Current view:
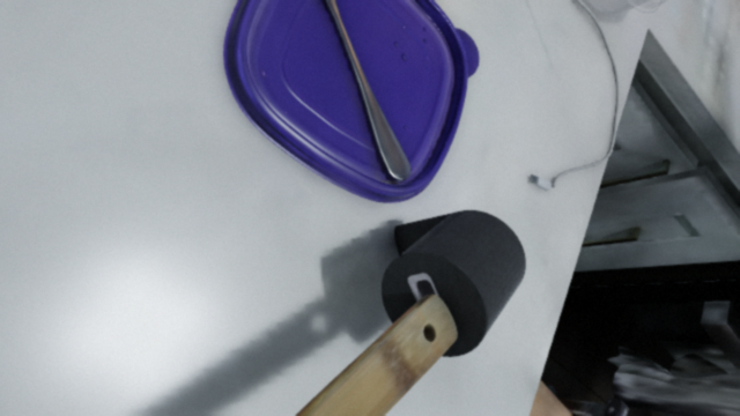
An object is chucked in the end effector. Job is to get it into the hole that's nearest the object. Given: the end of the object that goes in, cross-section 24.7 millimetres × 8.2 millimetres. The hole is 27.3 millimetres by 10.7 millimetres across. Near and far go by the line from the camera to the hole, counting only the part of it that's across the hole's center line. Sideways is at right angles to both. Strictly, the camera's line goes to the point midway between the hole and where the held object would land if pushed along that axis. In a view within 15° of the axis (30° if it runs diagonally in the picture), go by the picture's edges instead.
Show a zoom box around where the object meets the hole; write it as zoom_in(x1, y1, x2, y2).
zoom_in(360, 216, 560, 416)
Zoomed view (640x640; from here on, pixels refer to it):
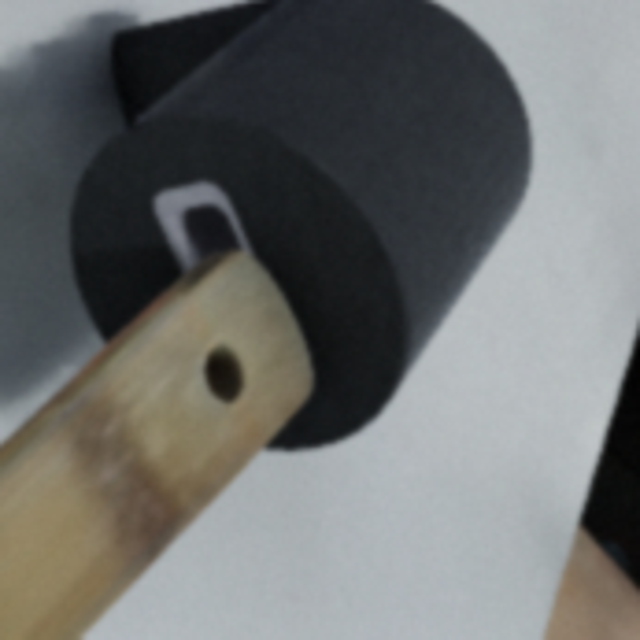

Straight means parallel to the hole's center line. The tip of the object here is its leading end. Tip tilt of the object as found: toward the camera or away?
As found, the tip is tilted 6° toward the camera.

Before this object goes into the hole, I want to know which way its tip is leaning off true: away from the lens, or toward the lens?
Toward the lens

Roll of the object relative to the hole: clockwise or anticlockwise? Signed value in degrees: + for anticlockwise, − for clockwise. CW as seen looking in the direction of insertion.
5

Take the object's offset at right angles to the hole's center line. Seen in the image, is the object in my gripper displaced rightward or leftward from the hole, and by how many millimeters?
Rightward, 7 mm

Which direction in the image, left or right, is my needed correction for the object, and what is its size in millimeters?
Left, 7 mm

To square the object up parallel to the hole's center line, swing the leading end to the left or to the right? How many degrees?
left, 4°

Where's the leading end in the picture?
(273, 308)

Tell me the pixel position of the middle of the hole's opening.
(228, 287)

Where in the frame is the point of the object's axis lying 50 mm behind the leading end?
(71, 505)

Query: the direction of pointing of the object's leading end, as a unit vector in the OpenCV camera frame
[0.62, -0.35, 0.70]

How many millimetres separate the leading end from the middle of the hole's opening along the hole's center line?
1 mm

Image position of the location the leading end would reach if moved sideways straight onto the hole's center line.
(226, 289)

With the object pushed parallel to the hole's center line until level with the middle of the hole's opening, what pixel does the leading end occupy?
(275, 306)

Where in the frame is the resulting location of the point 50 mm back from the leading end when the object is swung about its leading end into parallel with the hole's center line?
(106, 504)
